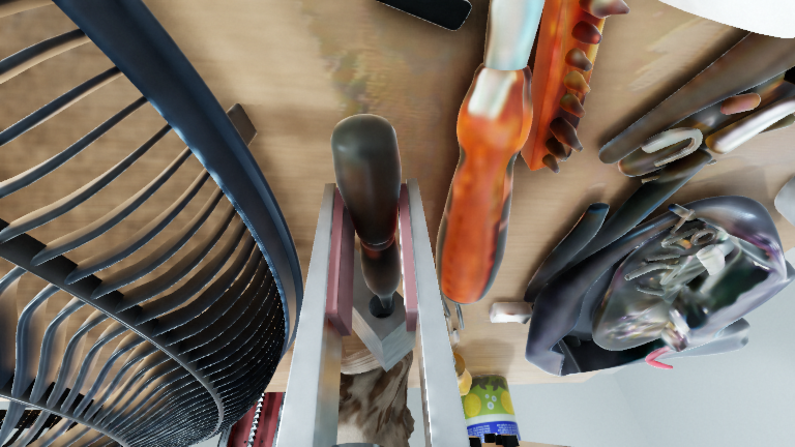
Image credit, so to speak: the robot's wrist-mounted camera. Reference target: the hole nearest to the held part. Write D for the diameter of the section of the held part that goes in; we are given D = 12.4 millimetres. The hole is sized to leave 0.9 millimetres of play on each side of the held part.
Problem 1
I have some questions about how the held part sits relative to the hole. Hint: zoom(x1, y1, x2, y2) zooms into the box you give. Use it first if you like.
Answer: zoom(330, 240, 440, 350)
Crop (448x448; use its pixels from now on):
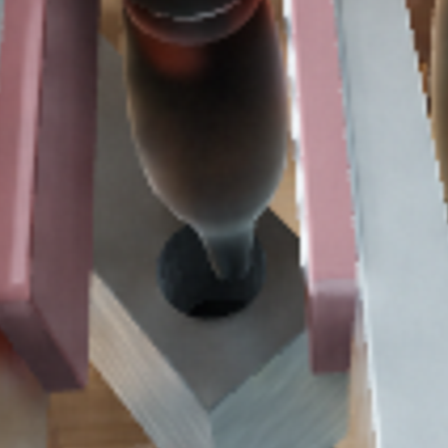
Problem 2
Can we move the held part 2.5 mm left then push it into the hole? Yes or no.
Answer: No. Tilt the held part's tail end 3° to the far side, pivoting on its leading end. Then make that move, and slide it straight in.
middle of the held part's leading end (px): (231, 268)
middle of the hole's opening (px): (211, 267)
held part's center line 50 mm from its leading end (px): (200, 35)
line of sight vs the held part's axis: 26°
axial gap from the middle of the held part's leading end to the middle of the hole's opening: 0.1 mm
